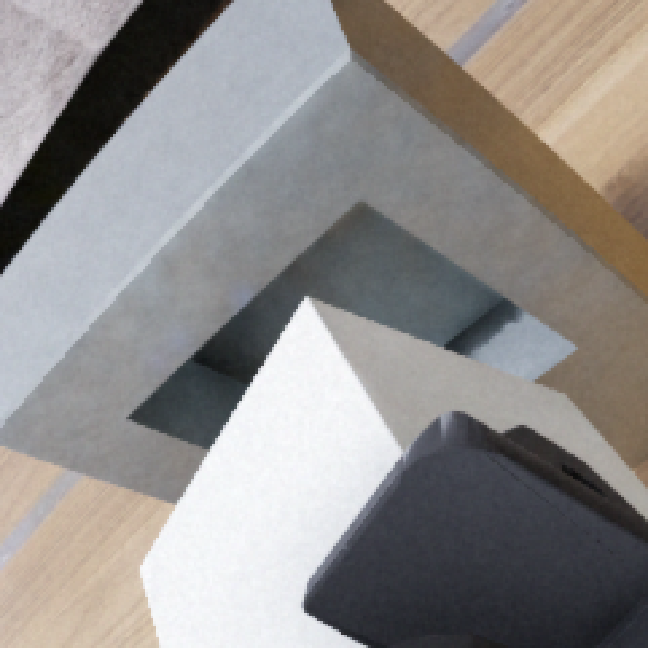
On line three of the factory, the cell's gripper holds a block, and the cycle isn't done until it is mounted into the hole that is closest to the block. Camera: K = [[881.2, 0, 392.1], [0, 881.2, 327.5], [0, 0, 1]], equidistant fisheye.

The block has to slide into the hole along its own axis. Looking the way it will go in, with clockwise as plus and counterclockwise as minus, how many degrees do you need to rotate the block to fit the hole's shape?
+8°
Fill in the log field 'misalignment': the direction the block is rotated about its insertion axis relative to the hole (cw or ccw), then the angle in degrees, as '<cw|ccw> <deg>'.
ccw 8
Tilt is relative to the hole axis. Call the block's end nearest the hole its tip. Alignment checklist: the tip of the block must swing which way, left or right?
right
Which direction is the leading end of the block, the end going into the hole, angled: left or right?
left
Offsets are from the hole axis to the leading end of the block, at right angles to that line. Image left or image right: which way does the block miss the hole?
Image left
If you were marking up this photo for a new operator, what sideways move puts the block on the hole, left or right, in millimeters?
Right, 5 mm
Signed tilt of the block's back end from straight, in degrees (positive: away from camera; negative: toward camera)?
-10°
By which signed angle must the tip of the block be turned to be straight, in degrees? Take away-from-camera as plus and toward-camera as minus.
-10°
